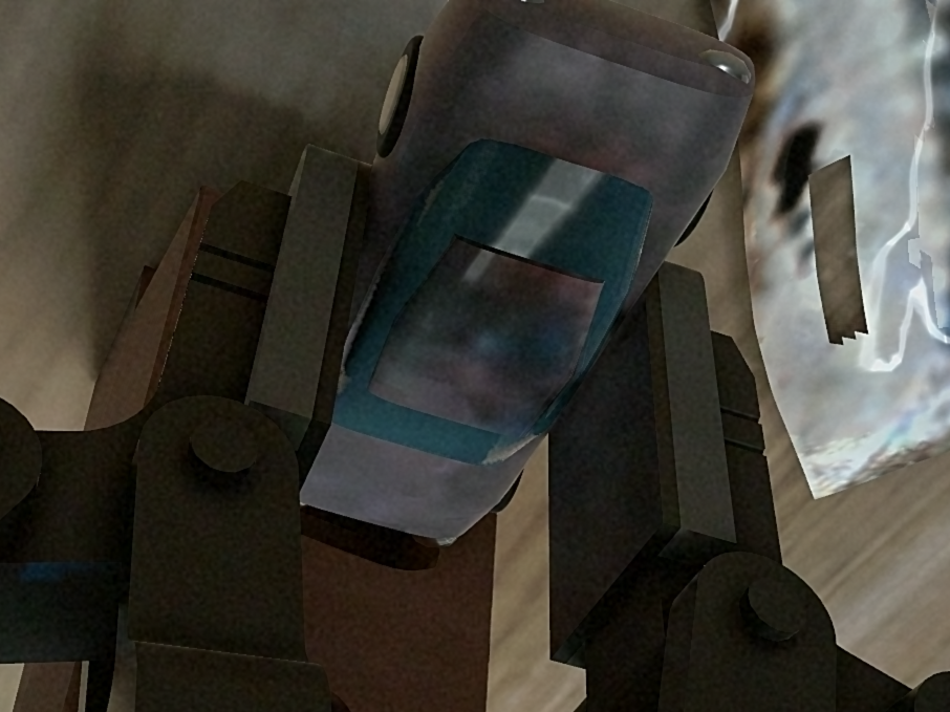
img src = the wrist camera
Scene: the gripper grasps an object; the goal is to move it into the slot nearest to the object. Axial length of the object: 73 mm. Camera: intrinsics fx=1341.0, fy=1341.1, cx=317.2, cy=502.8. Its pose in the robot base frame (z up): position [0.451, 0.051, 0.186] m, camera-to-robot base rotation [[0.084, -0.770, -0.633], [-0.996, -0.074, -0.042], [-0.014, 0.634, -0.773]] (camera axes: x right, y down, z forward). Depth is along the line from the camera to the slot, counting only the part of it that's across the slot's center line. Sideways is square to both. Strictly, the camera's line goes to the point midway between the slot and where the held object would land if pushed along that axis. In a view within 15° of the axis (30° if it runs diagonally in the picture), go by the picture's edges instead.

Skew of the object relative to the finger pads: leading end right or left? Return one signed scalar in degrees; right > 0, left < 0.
0

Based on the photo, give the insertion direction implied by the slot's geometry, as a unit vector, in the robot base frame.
[-0.90, 0.35, -0.27]

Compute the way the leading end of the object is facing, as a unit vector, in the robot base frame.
[-0.95, 0.20, -0.24]

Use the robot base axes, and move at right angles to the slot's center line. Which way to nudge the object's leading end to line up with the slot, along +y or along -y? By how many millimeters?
3 mm -y

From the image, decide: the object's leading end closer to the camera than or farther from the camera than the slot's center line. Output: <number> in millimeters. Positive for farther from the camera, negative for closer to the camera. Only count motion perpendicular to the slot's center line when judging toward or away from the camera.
-8

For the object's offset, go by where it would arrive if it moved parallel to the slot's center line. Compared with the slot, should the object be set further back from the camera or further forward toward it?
Further back

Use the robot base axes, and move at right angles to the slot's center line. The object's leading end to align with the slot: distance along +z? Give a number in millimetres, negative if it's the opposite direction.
-8

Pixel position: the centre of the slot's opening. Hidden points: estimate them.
x=340, y=503

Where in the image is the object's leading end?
x=356, y=510

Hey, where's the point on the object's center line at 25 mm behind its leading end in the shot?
x=425, y=381

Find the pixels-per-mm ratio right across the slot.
7.5

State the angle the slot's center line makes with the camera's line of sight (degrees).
41

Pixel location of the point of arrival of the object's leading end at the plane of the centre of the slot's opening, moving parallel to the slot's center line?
x=319, y=551

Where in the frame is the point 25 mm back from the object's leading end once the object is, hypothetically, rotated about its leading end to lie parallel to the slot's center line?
x=458, y=398

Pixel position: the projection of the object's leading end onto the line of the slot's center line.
x=376, y=462
